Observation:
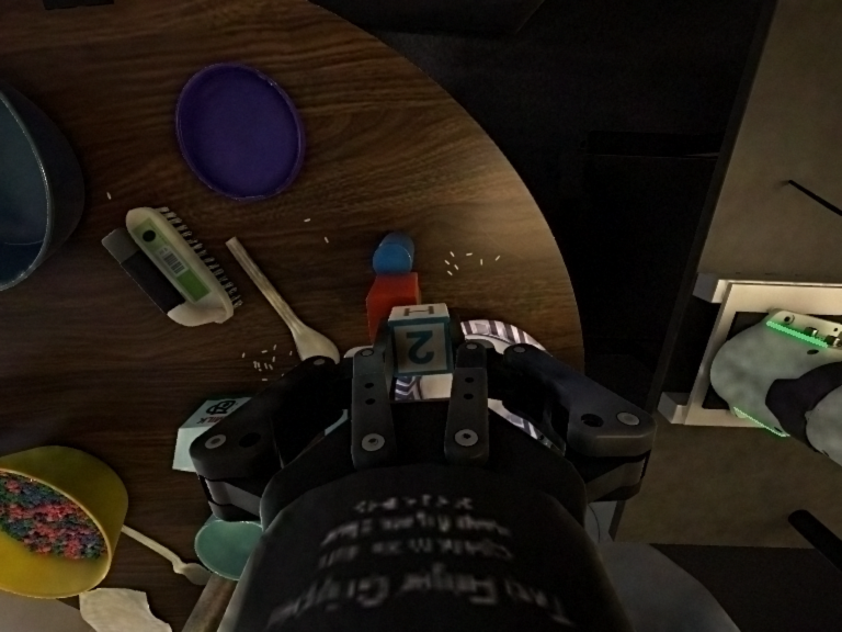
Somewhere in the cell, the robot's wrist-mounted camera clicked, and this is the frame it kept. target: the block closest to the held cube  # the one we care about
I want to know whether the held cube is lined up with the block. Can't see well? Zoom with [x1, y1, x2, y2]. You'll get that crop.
[330, 220, 510, 400]
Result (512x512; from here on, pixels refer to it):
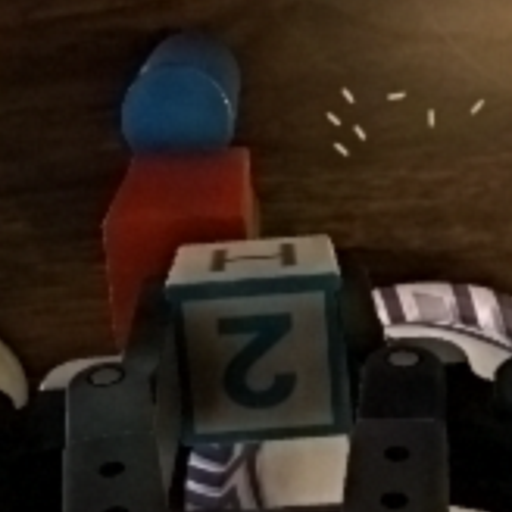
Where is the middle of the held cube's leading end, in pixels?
[259, 311]
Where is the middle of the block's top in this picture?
[178, 285]
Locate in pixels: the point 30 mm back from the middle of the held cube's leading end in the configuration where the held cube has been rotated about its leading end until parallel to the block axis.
[259, 377]
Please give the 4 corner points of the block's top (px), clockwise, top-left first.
[100, 221], [245, 214], [253, 346], [115, 353]
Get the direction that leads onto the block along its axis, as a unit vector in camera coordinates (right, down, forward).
[0.00, -0.35, 0.94]
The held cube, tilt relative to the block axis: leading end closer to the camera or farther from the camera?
Farther
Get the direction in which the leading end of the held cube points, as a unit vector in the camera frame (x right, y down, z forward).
[0.00, -0.26, 0.97]
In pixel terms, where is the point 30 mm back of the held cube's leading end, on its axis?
[259, 362]
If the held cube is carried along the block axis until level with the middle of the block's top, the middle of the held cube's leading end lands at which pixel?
[259, 295]
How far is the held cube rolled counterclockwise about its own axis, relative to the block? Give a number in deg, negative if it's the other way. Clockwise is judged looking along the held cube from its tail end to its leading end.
1.6
